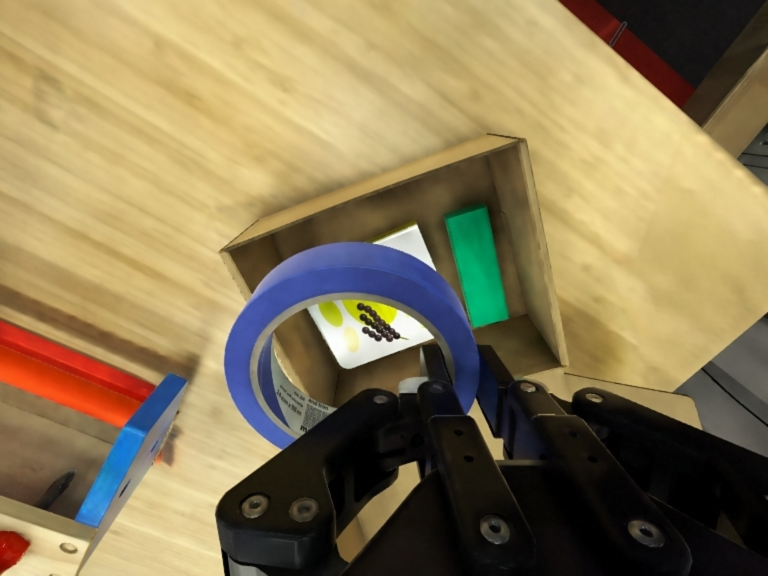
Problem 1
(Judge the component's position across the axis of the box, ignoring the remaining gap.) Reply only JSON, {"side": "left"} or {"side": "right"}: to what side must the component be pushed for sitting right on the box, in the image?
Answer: {"side": "right"}

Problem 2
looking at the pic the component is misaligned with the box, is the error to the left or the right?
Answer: to the left

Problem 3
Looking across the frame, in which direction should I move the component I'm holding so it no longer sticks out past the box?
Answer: To the right.

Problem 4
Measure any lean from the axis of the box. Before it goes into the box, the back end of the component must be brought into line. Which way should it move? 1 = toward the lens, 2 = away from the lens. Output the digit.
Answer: 1

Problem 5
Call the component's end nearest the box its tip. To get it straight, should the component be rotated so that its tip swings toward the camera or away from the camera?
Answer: Away from the camera

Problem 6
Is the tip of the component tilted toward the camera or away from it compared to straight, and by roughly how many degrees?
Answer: Toward the camera, 2°

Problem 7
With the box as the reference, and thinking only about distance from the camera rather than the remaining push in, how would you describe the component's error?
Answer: Closer to the camera than the target

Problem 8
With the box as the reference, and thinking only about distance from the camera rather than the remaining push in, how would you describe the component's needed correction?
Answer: Further from the camera
